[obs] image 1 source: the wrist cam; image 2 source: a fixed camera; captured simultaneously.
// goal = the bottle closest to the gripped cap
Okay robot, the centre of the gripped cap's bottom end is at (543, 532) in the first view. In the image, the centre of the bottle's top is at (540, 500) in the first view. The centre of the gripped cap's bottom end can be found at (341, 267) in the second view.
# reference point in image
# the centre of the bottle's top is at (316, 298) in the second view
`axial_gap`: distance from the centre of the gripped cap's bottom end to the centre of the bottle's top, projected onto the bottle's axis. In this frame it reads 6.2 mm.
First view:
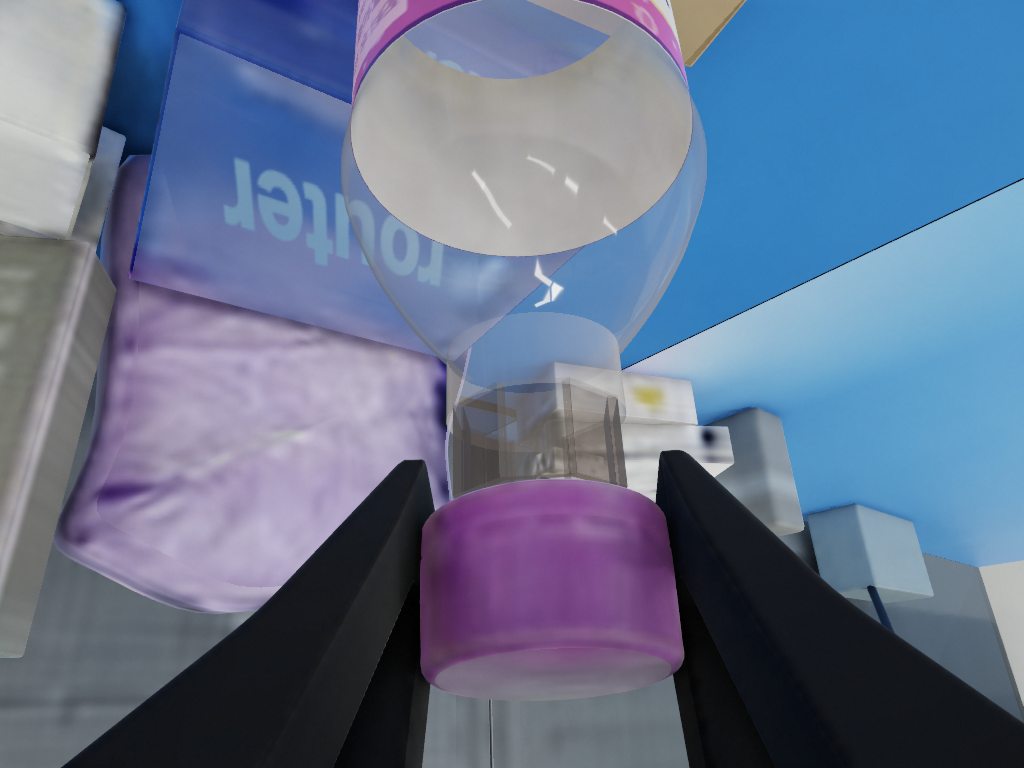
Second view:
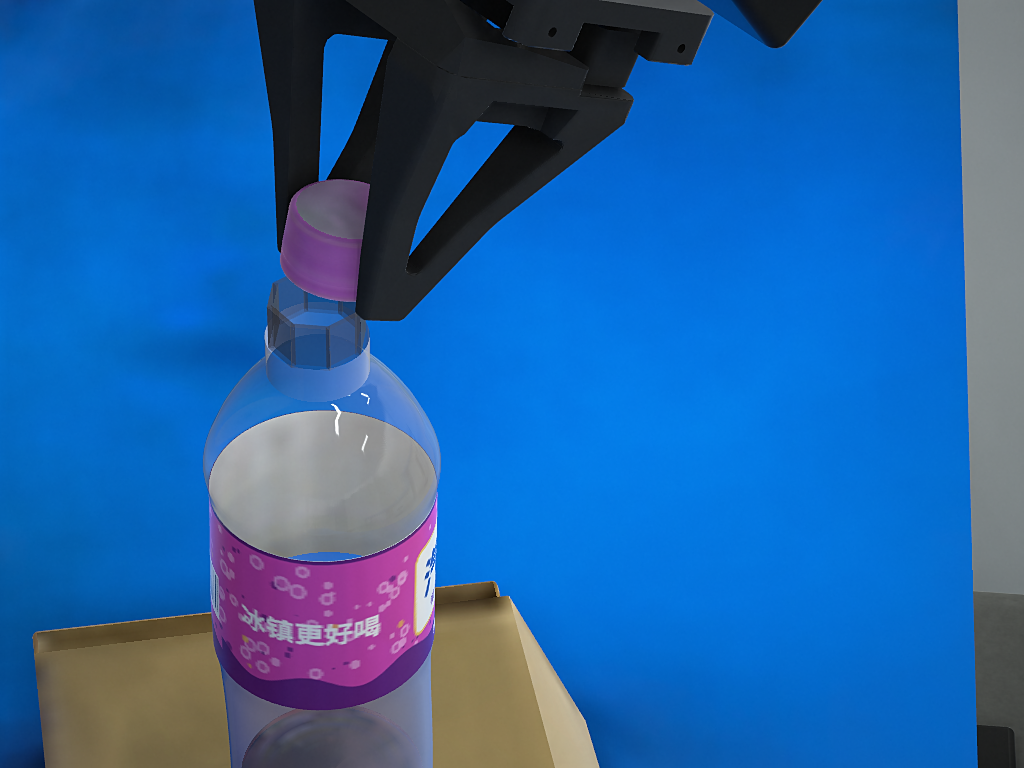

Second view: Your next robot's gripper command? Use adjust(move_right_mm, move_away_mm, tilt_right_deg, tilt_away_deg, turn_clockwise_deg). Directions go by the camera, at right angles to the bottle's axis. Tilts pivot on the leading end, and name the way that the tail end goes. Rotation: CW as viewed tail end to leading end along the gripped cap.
adjust(-6.2, -4.4, -8, -5, 0)
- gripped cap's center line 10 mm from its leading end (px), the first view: (548, 613)
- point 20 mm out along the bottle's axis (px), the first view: (550, 655)
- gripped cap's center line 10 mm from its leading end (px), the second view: (345, 233)
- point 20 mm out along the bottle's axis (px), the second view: (314, 234)
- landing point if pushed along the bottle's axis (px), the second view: (341, 286)
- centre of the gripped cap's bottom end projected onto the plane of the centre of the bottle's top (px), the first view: (540, 484)
